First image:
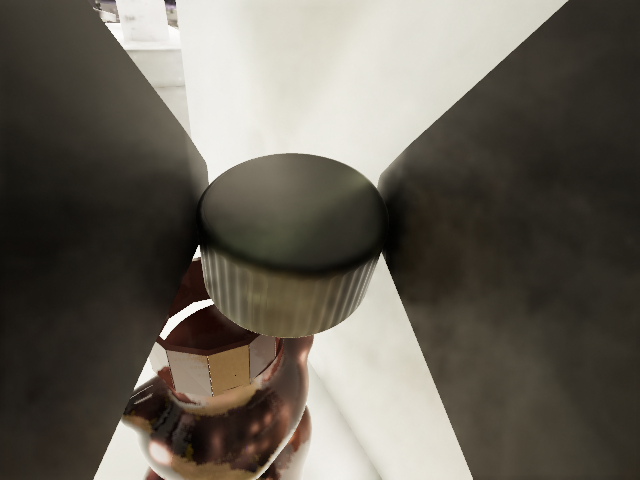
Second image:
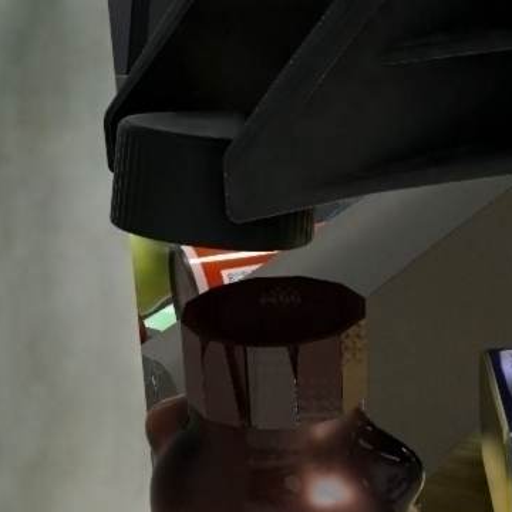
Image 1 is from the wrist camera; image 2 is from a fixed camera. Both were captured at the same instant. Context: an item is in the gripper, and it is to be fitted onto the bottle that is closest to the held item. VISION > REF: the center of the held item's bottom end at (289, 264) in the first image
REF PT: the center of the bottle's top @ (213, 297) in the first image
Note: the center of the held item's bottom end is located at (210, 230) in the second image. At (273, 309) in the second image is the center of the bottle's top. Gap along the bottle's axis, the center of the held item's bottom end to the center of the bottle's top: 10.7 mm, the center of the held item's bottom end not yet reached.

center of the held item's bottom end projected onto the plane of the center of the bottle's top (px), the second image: (214, 283)
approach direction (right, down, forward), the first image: [-0.09, 0.80, 0.59]
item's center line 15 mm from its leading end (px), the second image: (217, 152)
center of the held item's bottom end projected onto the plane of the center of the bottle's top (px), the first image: (287, 296)
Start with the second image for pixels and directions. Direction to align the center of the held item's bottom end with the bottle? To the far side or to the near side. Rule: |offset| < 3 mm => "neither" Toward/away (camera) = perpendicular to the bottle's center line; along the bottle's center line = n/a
near side
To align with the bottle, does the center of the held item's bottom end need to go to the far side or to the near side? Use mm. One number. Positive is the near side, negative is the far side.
14.7
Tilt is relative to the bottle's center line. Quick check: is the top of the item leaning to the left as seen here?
No.
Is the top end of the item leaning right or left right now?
Right
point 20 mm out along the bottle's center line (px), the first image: (205, 230)
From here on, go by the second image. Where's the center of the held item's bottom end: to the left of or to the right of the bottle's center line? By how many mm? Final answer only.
left, 10.8 mm
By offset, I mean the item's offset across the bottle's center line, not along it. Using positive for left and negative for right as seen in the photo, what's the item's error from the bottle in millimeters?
+10.8 mm
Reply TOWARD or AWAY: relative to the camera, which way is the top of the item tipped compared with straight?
AWAY
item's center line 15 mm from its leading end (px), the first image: (293, 218)
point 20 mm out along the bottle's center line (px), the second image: (267, 204)
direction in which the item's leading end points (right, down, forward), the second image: [-0.09, 0.96, 0.26]
